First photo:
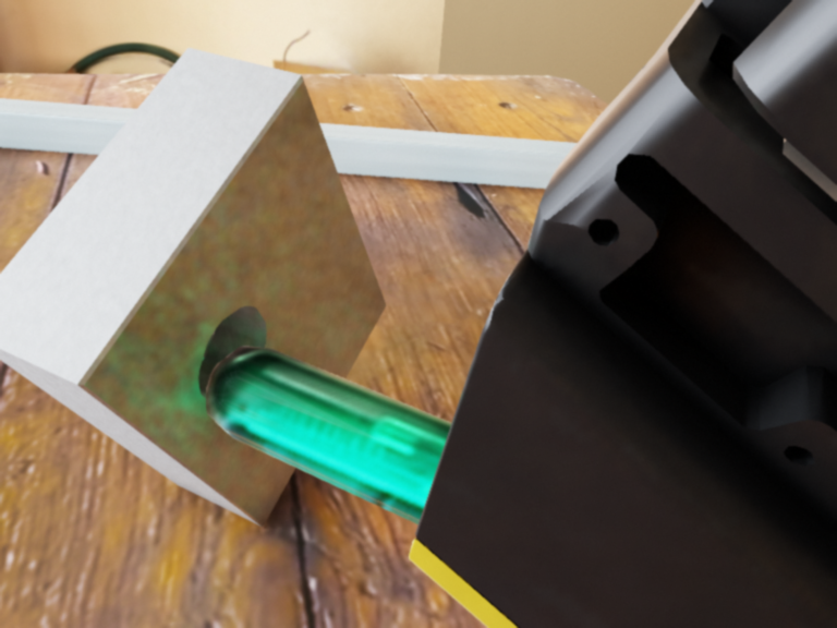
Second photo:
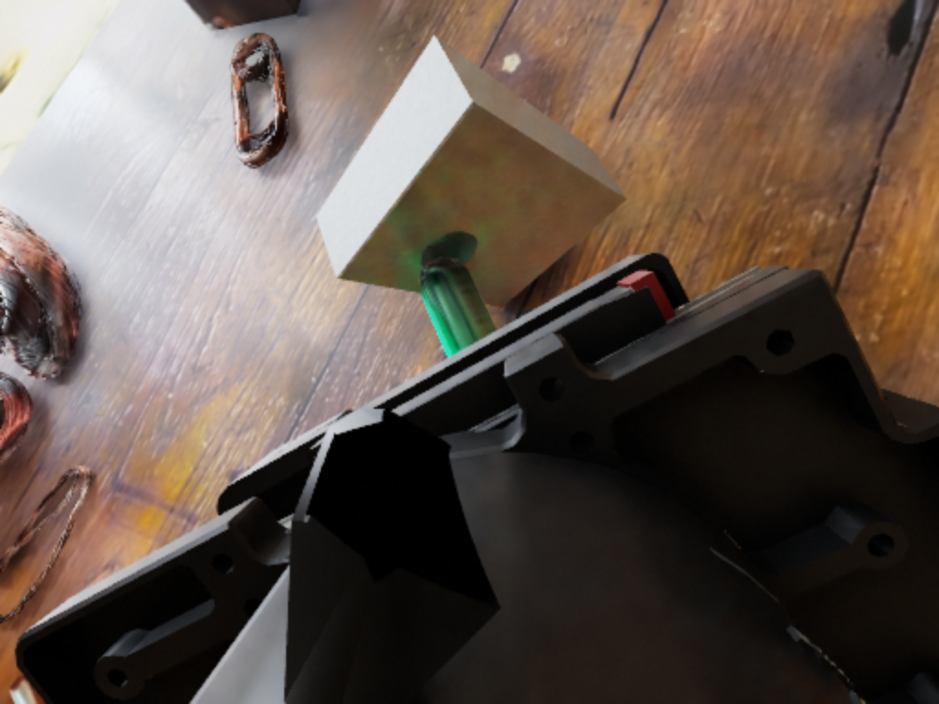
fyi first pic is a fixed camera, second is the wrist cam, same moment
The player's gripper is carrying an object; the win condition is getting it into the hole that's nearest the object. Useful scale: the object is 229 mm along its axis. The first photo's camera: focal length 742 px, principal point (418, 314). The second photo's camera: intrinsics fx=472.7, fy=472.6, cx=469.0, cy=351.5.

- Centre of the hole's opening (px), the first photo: (234, 356)
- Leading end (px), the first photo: (220, 378)
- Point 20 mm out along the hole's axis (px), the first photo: (317, 390)
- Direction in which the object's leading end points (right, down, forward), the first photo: [-0.89, -0.33, 0.31]
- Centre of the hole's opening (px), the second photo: (449, 253)
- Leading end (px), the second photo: (436, 265)
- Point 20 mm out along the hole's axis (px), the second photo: (470, 299)
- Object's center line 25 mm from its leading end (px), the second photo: (463, 324)
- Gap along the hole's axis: 1.2 mm
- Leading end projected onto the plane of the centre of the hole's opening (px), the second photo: (435, 262)
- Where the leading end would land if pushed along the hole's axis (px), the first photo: (215, 376)

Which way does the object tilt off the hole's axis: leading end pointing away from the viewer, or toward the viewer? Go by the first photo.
Toward

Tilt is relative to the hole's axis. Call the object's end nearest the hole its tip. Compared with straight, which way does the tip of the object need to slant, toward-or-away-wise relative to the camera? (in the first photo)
Away from the camera

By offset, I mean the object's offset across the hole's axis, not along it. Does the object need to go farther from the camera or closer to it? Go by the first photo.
Farther from the camera, by 3.3 mm.

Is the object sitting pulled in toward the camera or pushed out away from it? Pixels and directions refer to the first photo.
Pulled in toward the camera, 3.3 mm.

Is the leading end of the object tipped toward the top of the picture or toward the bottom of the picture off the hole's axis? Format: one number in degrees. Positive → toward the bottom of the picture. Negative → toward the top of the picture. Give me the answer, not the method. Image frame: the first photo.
-1

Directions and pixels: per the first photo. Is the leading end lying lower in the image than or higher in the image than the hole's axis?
Lower

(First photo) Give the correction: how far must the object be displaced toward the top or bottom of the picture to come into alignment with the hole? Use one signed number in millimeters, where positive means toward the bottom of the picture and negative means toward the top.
-5.1 mm

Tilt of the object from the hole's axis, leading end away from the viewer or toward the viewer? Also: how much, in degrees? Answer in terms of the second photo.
Toward, 2°

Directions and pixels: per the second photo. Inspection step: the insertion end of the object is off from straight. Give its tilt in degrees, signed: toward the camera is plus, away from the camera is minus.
2°
